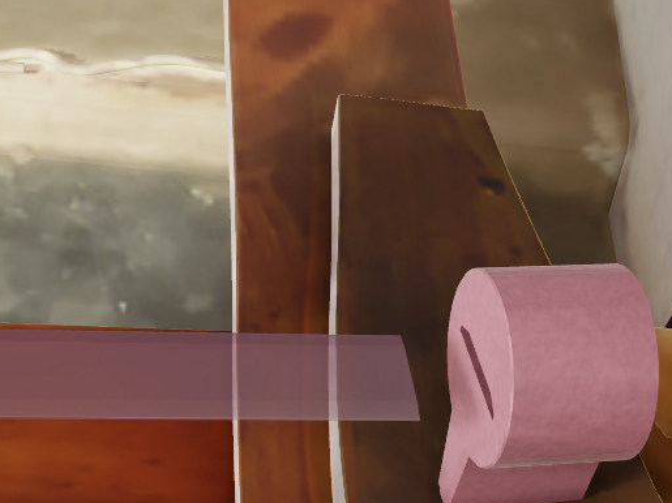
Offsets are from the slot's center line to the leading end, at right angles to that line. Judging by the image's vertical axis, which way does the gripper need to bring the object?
Up
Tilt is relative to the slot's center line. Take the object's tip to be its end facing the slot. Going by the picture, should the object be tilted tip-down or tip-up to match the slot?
tip-up
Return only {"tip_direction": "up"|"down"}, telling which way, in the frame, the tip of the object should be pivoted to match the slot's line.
{"tip_direction": "up"}
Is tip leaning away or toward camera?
toward
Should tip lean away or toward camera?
away
